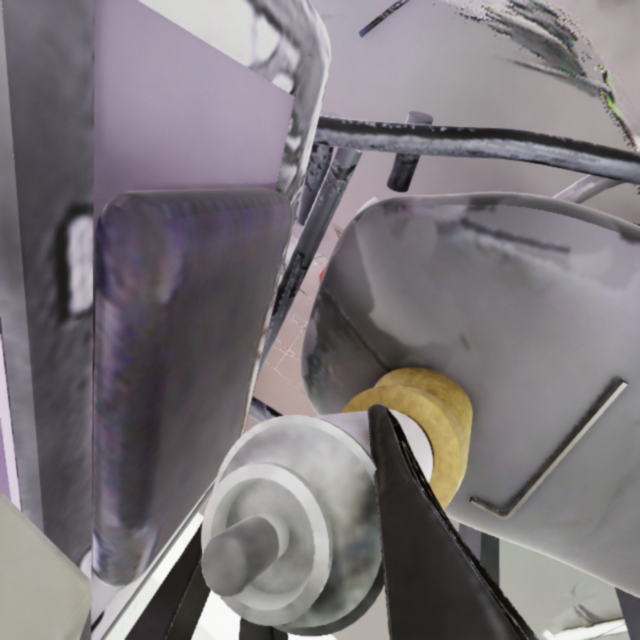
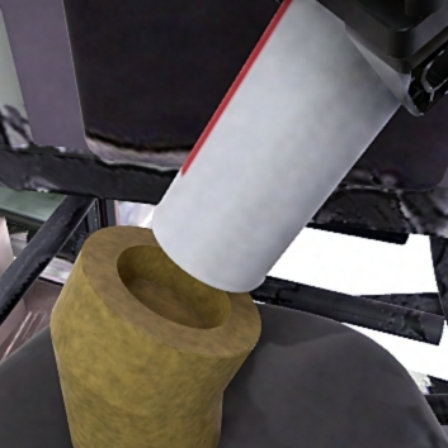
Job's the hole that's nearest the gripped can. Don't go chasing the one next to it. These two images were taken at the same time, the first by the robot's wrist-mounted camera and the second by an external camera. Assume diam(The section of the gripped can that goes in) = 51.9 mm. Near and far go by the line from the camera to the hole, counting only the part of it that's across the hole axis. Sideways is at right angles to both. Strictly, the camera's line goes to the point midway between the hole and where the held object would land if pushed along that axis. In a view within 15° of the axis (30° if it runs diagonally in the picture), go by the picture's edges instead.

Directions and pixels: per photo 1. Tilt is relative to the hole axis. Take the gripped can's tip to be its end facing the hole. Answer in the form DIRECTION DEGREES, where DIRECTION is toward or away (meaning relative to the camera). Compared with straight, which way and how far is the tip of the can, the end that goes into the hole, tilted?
away 5
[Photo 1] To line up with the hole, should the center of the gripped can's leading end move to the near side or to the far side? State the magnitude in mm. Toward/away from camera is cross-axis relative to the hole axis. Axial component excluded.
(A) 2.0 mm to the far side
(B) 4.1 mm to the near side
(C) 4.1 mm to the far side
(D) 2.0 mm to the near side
C
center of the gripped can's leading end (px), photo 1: (384, 456)
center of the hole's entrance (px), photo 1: (390, 453)
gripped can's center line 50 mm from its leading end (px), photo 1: (361, 472)
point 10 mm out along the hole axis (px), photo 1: (385, 455)
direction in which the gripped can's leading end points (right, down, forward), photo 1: [0.36, 0.20, 0.91]
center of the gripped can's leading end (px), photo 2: (208, 245)
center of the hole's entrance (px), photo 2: (175, 284)
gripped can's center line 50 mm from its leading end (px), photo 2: (277, 146)
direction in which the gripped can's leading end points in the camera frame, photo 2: [-0.50, 0.72, 0.48]
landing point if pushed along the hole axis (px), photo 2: (182, 290)
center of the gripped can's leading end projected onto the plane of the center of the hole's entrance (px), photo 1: (396, 450)
